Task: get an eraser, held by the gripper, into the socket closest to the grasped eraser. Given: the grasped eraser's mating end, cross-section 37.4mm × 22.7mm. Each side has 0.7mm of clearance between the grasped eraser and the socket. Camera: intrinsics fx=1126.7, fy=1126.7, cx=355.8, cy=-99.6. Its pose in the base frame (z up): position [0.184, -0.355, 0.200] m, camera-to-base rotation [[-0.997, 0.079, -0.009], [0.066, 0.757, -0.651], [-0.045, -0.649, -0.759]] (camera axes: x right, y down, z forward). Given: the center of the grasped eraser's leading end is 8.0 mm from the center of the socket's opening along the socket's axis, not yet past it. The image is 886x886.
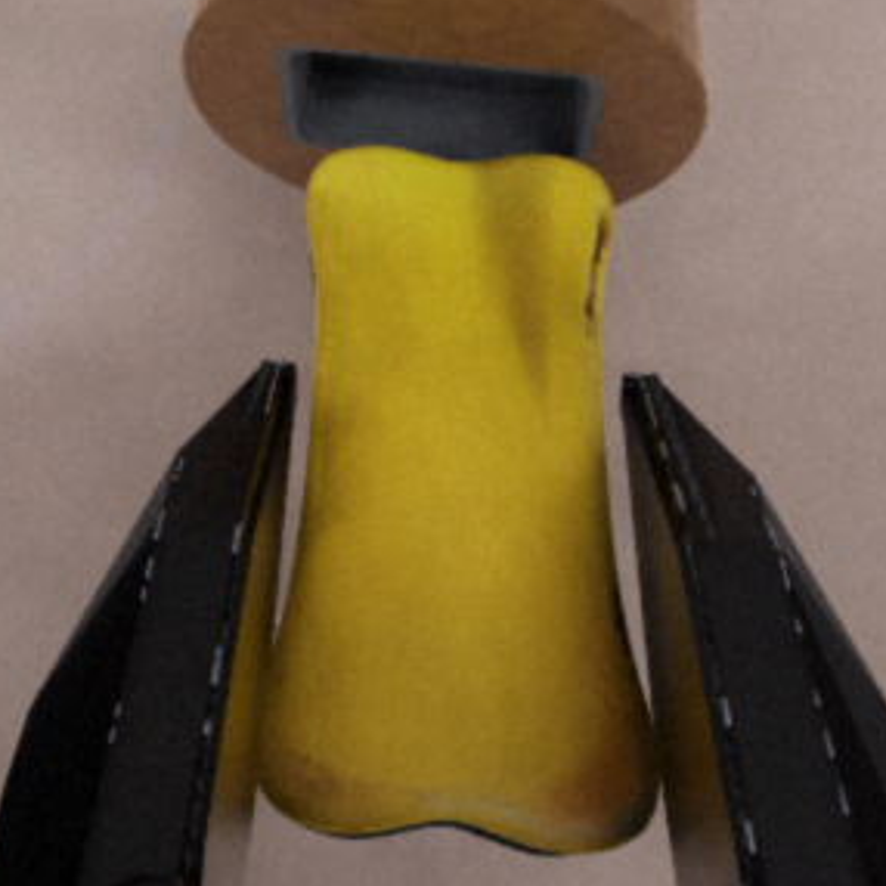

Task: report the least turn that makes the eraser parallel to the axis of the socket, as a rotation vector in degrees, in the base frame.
[1, 0, -4]
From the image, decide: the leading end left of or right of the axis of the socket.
Right
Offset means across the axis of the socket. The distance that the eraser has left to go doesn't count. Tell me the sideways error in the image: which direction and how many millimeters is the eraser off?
Right, 3.3 mm
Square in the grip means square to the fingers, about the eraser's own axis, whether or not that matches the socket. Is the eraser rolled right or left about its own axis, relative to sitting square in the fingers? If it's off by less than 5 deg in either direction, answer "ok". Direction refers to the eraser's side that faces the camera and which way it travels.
ok
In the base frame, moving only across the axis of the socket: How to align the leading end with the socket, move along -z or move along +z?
+z
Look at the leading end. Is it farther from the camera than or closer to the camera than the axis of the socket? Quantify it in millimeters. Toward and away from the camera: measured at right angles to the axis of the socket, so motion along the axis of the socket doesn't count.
Farther, 3.1 mm
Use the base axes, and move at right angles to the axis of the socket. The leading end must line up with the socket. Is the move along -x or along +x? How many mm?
+x, 3.1 mm
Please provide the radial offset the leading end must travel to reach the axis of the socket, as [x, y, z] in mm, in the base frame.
[3.1, -0.6, 3.2]
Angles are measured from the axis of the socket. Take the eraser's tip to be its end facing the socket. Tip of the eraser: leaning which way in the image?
Left
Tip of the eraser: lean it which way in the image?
Right
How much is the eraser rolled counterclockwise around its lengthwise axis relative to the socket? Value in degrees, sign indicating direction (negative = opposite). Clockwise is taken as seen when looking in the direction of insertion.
-1
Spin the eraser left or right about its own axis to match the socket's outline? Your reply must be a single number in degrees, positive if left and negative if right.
+1
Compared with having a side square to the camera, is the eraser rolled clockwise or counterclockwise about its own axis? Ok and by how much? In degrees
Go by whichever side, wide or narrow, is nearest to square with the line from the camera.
Clockwise, 2 deg
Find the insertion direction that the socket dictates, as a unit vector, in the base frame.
[-0.20, -0.98, 0.00]
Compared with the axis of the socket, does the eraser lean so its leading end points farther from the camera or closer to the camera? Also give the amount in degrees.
Closer, 1 deg
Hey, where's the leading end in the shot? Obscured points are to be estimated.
(454, 181)
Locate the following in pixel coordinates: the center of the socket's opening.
(436, 113)
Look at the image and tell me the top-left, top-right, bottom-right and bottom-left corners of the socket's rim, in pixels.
(285, 49), (595, 79), (573, 171), (298, 141)
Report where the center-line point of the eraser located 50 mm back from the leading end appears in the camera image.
(451, 636)
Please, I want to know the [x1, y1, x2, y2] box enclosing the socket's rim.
[285, 49, 595, 171]
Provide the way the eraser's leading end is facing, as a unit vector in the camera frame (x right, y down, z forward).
[0.06, -0.77, 0.63]
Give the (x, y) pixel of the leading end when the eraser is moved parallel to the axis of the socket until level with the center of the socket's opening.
(459, 127)
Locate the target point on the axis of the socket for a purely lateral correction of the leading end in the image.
(430, 167)
